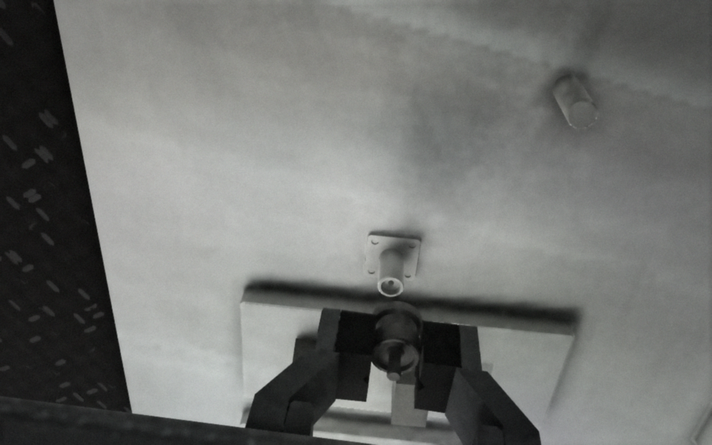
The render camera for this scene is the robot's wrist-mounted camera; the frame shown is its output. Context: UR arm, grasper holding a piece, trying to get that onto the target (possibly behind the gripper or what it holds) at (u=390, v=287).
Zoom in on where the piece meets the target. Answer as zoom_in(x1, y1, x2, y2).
zoom_in(290, 220, 460, 390)
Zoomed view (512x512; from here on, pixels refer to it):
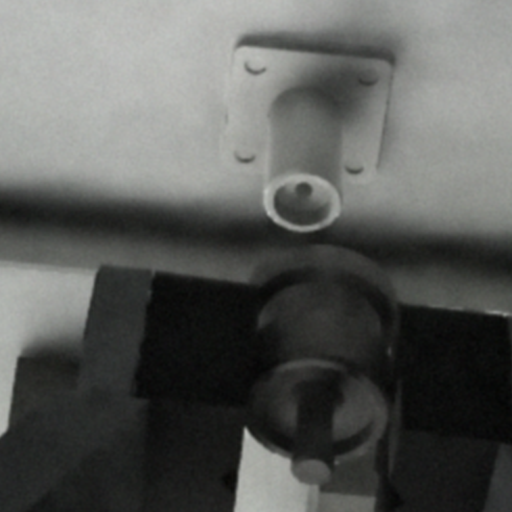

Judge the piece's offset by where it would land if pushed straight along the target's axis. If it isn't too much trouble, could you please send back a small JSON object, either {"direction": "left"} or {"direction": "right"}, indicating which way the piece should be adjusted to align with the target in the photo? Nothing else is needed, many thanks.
{"direction": "left"}

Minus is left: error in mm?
2 mm

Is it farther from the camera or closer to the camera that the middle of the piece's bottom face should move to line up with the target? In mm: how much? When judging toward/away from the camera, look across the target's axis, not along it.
3 mm farther

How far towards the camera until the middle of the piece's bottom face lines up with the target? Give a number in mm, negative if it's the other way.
-3
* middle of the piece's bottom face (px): (320, 301)
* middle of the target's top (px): (302, 203)
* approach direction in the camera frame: [0.07, -0.55, 0.83]
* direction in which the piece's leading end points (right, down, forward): [0.09, -0.54, 0.84]
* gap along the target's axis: 18 mm
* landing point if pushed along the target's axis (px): (323, 184)
